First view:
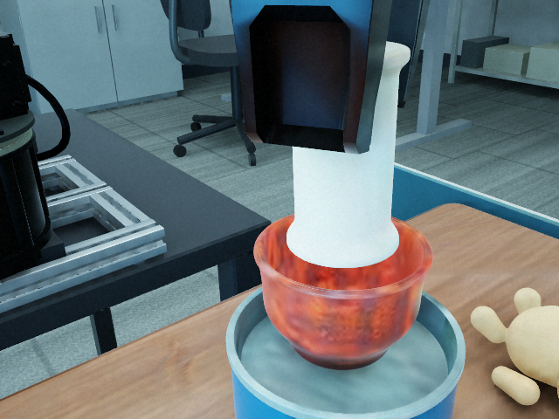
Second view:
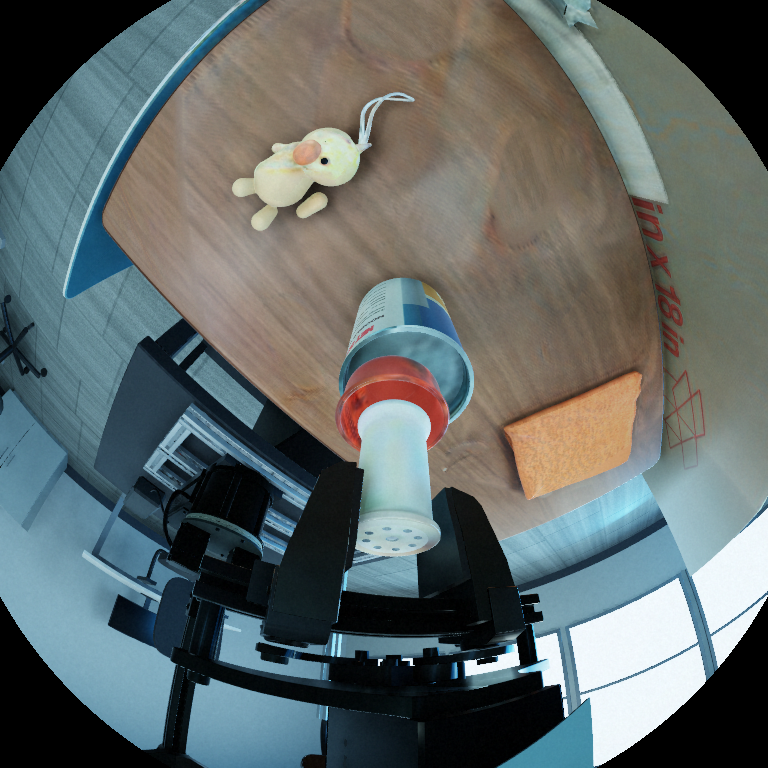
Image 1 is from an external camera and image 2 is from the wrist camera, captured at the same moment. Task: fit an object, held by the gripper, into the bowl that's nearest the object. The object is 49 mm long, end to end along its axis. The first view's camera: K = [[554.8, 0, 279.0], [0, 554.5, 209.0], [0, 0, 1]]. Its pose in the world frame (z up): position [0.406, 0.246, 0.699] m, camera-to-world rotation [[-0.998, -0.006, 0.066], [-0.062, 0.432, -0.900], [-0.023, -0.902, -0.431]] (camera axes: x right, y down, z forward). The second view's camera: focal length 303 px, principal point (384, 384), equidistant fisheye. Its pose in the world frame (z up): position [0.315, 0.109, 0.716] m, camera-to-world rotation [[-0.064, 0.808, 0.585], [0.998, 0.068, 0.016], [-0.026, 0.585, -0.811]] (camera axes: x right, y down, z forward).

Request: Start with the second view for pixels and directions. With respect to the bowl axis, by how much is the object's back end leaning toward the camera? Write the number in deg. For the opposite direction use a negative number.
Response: -1
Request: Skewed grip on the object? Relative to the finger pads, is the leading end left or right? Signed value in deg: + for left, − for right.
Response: -1
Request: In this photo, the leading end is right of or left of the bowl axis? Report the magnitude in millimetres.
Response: Right, 0.8 mm
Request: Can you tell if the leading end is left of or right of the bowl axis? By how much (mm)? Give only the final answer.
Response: Right, 0.8 mm
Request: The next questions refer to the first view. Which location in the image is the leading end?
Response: (342, 239)
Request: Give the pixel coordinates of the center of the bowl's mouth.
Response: (342, 244)
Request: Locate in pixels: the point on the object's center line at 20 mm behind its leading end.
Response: (342, 168)
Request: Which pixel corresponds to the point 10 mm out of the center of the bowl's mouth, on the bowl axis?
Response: (343, 210)
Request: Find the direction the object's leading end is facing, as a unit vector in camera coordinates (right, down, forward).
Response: [0.04, 0.91, 0.42]
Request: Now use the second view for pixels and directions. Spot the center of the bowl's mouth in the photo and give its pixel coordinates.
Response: (392, 423)
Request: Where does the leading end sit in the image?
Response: (394, 426)
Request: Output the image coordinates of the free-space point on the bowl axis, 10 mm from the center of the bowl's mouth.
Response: (392, 441)
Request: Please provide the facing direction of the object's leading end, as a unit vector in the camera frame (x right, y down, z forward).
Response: [0.04, -0.60, 0.80]
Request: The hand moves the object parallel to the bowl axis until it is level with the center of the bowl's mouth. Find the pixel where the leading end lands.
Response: (394, 423)
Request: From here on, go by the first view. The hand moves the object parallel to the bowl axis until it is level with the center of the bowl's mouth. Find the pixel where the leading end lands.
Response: (341, 245)
